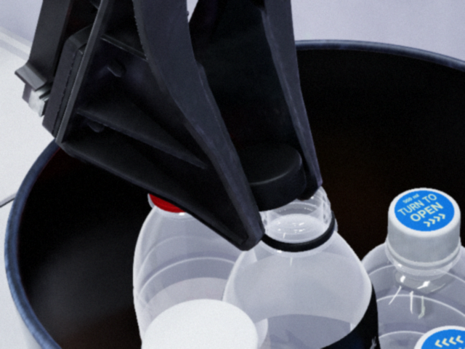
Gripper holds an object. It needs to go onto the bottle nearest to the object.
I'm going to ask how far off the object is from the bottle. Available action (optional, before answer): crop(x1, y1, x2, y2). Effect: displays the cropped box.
crop(170, 130, 360, 320)
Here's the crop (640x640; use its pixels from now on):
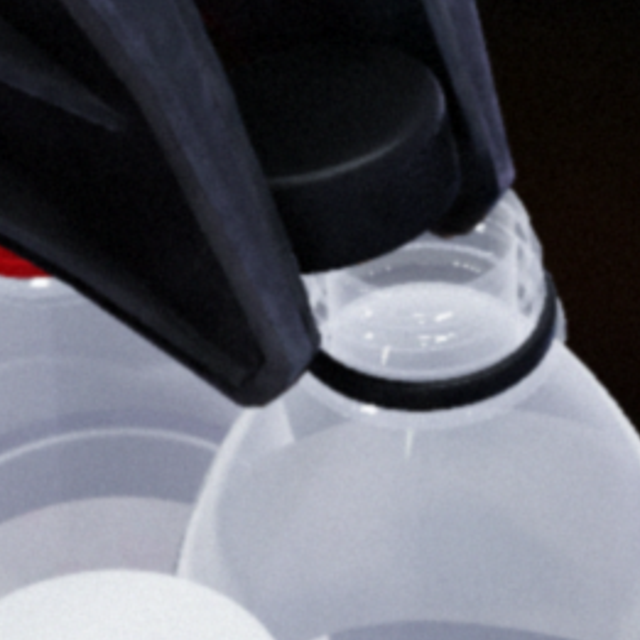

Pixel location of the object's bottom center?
(324, 198)

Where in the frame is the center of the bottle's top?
(418, 227)

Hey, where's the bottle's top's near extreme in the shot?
(424, 300)

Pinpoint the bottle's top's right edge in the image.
(530, 221)

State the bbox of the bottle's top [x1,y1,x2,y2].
[310, 159, 527, 298]

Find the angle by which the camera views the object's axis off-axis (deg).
59°

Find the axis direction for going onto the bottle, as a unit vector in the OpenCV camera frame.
[0.07, 0.78, 0.62]

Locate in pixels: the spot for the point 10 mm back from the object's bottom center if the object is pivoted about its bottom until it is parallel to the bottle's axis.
(319, 126)

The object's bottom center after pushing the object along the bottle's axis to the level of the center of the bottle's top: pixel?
(329, 260)

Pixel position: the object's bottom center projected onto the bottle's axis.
(416, 165)

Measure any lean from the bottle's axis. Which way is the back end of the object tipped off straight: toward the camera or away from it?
The back end is tipped away from the camera.

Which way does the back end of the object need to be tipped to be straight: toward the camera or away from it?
The back end needs to be tipped toward the camera.

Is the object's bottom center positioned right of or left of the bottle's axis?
left

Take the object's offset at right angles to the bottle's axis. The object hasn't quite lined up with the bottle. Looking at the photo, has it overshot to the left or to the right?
It has overshot to the left.

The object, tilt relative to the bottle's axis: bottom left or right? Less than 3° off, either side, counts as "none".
right

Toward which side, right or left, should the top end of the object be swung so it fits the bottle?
right

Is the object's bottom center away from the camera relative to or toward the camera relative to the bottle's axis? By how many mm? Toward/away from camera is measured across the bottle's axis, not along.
toward, 4.9 mm

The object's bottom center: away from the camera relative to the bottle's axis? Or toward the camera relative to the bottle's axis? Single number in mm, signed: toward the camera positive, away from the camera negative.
4.9
